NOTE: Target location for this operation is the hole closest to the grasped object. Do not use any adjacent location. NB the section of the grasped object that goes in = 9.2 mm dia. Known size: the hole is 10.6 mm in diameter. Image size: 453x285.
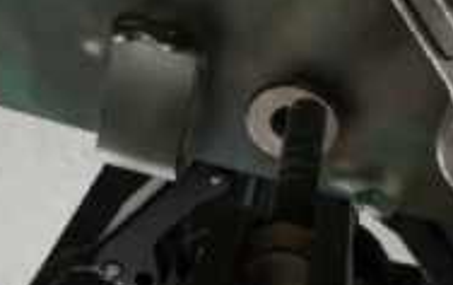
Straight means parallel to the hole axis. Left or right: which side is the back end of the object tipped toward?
Right
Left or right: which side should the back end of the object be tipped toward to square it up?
Left
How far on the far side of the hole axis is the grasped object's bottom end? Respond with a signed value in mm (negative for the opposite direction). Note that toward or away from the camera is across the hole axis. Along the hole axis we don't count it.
-8
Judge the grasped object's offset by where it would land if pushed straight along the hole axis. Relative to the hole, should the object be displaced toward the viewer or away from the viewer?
Away from the viewer
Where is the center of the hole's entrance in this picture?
(292, 124)
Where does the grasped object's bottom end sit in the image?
(308, 111)
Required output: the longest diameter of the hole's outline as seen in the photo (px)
46 px
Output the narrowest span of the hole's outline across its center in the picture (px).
35 px
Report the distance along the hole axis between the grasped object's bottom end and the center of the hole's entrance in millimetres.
3 mm
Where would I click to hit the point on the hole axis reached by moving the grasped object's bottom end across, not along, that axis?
(290, 131)
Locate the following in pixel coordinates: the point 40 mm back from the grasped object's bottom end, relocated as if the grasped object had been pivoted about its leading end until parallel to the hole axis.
(266, 246)
